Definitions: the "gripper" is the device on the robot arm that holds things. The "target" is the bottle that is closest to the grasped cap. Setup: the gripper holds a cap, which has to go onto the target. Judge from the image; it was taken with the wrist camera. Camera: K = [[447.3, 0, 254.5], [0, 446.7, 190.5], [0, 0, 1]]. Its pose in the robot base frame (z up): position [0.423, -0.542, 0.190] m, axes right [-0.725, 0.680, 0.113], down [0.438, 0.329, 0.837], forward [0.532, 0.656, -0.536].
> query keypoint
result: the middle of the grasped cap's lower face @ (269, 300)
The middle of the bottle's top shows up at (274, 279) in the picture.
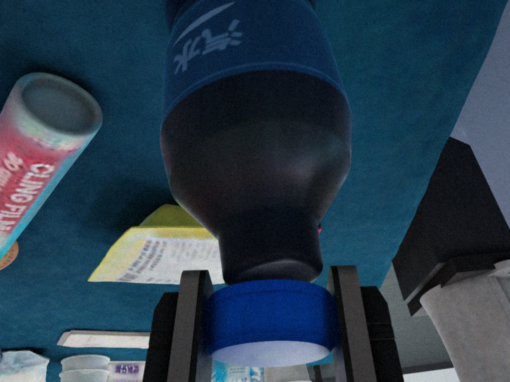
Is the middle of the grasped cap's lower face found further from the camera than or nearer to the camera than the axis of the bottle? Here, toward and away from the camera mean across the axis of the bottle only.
Further
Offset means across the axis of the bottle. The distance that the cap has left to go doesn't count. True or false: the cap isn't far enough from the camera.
False
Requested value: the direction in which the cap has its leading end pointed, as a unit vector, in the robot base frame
[-0.06, 0.07, -1.00]
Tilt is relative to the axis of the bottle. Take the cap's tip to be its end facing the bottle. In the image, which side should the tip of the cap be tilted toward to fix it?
Left
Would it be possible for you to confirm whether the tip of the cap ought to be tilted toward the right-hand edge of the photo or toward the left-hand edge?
It ought to be tilted toward the left-hand edge.
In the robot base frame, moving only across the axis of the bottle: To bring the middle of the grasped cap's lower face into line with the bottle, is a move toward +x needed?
No
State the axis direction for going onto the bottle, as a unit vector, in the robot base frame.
[0.00, 0.00, -1.00]
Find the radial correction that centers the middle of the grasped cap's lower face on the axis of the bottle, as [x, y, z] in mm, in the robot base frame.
[-5.4, -3.3, 0.0]
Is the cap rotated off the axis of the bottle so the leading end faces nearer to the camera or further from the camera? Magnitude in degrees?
Further, 1°
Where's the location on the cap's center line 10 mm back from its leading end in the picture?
(270, 336)
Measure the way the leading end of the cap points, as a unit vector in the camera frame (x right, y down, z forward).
[-0.02, -0.84, 0.55]
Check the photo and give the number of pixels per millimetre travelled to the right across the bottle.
3.7
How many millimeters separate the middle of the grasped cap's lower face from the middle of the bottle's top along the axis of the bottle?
3.7 mm
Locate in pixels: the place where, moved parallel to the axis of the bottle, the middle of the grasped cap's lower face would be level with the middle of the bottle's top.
(267, 287)
